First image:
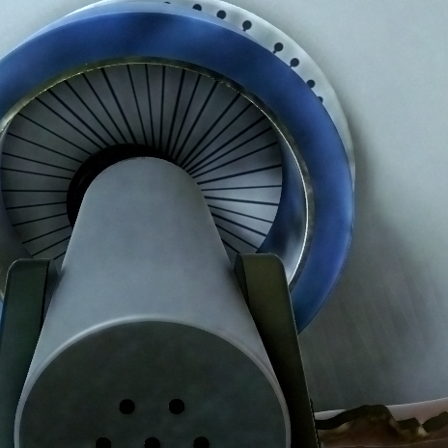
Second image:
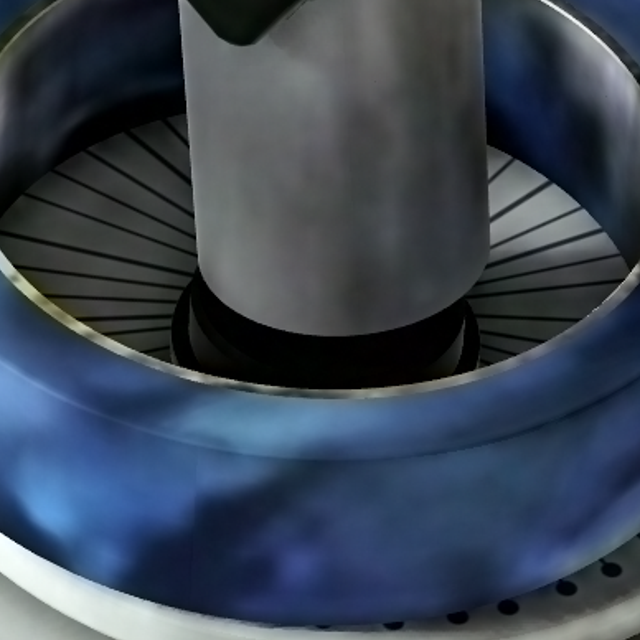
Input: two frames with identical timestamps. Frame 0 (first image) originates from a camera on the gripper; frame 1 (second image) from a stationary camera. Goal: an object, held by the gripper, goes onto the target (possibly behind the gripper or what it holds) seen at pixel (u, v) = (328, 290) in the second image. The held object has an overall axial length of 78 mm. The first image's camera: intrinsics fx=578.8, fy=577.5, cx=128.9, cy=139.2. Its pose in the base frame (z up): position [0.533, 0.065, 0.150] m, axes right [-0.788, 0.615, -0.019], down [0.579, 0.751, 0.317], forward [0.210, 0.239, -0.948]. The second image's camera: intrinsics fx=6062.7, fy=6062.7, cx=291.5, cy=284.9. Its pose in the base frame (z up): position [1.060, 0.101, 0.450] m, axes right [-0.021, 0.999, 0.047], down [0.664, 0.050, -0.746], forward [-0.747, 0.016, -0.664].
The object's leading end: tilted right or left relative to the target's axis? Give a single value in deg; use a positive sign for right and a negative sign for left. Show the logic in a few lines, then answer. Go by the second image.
Leading end at (344, 247)
20 mm back along its center line: (335, 94)
If it were straight, that would be at (354, 104)
The difference has a component of 19.5 px left
At about 9.51 px/mm, that's 19.5 / 9.51 = 2.1 mm
Its back end leans asin(2.1 / 20) = 6° that way, so its leading end points right
Final answer: 6
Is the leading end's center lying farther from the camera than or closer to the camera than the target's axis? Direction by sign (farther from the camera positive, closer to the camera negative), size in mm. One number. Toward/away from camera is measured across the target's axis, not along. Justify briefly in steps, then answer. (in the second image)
The second image: leading end at (344, 247), target at (328, 290)
The first image: leading end at (143, 219), target at (129, 217)
Let g be the gap along the axis, d the offset away from the second image's camera, and s the offset to the right in the second image
s ≈ 1.3 mm
In the second image it looks 4.7 mm out along the axis: 0.75 g + 0.66 d = 4.7
In the first image it looks 0.4 mm out along the axis: 0.44 g - 0.56 d + 0.7 s = 0.4
Solving: g = 3.2 mm, d = 3.4 mm
Final answer: 3.4
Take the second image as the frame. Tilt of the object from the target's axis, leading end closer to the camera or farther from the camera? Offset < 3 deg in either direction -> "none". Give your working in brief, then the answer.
If it were straight, the object would be seen about 49° from end-on
It's seen about 54° from end-on
Its back end leans 54 - 49 = 5° farther from the camera, so its leading end points closer to the camera
Final answer: closer
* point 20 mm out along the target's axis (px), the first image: (127, 257)
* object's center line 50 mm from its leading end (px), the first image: (147, 320)
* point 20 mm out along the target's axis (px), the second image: (338, 148)
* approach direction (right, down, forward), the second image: [-0.05, 0.75, 0.66]
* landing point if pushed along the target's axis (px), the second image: (342, 269)
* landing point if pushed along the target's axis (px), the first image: (143, 213)
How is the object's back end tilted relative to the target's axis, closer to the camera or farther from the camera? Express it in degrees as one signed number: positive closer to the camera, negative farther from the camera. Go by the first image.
8
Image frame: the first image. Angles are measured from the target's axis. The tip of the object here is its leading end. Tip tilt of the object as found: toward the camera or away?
As found, the tip is tilted 8° away from the camera.
